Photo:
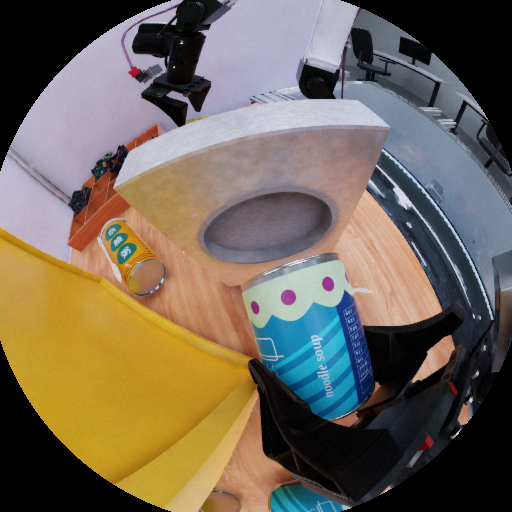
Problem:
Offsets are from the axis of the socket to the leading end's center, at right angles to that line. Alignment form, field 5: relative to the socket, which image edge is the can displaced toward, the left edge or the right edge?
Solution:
Right edge
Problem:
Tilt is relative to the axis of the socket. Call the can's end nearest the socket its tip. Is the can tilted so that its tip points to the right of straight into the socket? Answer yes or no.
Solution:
no
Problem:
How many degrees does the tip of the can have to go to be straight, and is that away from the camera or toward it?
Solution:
7°, away from the camera
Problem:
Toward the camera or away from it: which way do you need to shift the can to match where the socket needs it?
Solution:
Toward
